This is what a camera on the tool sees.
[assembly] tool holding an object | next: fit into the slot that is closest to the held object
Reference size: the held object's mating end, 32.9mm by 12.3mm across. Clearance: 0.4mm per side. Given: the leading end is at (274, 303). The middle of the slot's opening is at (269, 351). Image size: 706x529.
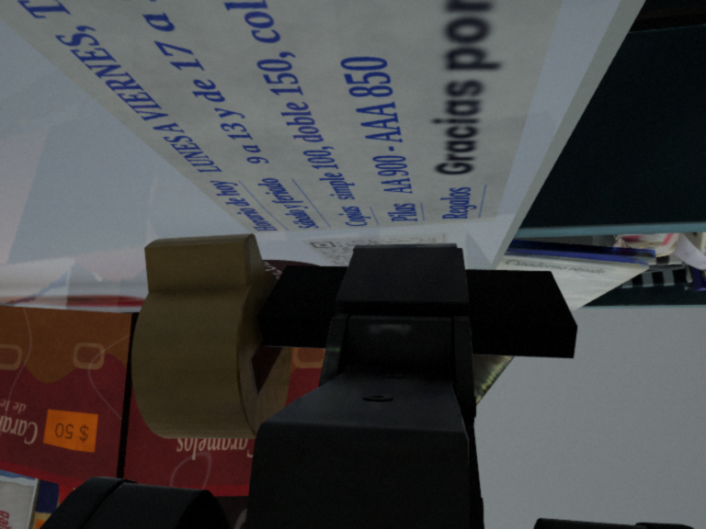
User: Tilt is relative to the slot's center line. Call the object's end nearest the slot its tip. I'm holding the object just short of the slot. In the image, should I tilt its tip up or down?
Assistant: Down

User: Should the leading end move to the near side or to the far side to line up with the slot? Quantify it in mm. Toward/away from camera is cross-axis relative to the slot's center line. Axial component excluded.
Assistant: 1.3 mm to the near side

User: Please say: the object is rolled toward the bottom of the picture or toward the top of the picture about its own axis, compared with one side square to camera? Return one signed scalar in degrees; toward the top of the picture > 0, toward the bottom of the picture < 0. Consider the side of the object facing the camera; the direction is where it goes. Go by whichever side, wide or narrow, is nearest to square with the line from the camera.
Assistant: -35

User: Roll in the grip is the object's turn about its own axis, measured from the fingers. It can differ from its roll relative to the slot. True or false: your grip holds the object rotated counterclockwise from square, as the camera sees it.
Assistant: True

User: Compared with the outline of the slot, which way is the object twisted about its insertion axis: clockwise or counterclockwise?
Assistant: It's twisted counterclockwise.

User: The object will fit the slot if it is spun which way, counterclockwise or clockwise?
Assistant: clockwise

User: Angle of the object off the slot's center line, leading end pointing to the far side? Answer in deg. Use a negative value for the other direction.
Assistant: 1

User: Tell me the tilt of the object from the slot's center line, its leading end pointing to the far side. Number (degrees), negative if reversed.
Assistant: 1

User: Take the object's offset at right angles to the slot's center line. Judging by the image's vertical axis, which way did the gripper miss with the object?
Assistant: Up

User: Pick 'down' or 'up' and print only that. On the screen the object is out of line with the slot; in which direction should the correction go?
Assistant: down

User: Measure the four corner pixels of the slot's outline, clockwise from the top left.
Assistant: (279, 313), (283, 344), (257, 395), (251, 359)

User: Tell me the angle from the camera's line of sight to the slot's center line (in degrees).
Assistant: 72

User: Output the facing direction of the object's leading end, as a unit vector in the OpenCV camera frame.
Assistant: [-0.99, -0.01, 0.17]

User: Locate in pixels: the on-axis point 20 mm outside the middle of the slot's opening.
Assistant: (325, 349)

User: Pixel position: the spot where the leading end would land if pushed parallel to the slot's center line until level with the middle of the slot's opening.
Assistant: (270, 303)
